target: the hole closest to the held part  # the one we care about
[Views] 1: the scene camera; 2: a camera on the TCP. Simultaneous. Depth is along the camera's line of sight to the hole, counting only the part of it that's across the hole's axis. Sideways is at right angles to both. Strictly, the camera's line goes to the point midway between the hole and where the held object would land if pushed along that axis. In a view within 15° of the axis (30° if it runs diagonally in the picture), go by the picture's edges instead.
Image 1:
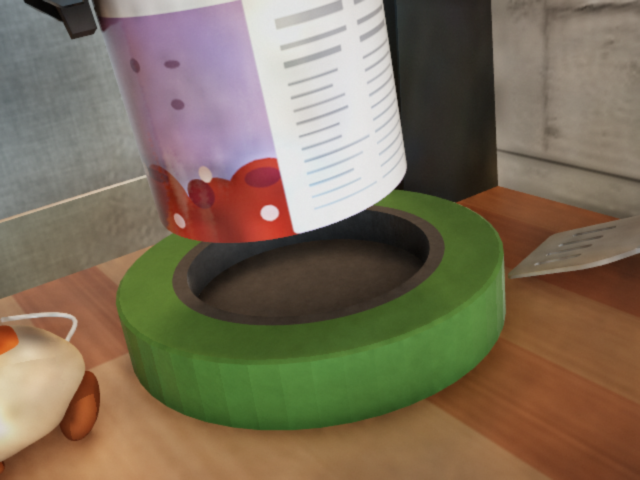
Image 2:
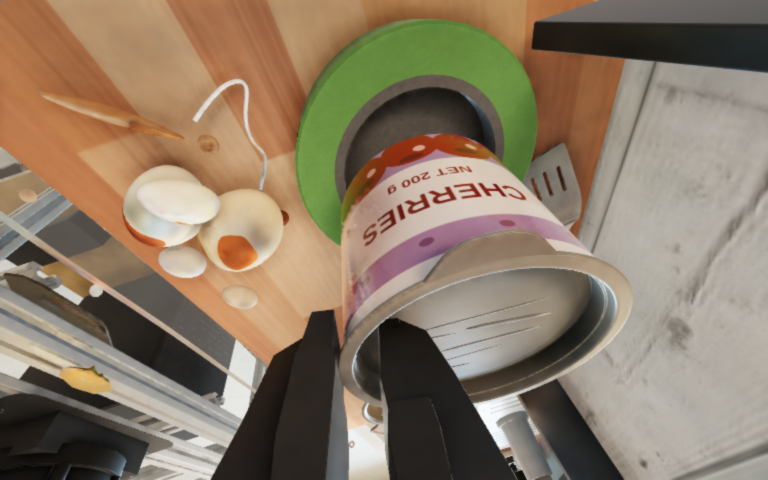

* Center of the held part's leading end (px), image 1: (282, 183)
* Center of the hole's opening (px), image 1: (307, 254)
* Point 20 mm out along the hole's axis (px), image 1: (297, 185)
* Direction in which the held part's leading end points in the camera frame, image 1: [0.19, 0.88, 0.44]
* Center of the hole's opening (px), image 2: (421, 173)
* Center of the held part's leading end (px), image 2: (425, 217)
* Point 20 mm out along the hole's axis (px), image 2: (437, 196)
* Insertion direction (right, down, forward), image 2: [-0.19, -0.62, 0.76]
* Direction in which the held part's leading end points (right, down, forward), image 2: [-0.12, -0.65, 0.75]
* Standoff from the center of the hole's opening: 23.9 mm
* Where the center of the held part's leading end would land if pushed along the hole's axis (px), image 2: (408, 187)
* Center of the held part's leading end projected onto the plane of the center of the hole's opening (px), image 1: (295, 268)
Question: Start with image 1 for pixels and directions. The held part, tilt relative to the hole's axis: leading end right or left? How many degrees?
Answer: Right, 3.6 degrees
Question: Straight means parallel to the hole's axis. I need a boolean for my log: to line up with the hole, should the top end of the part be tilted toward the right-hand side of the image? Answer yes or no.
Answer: yes
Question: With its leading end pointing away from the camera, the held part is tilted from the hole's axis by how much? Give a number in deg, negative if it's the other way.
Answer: 2.7
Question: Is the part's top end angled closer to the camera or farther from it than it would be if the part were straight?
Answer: It's angled closer to the camera.
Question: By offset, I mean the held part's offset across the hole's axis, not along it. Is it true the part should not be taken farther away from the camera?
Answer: No
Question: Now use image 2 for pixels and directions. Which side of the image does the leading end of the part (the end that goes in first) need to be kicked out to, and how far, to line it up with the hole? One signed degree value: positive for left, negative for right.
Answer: 4.5°
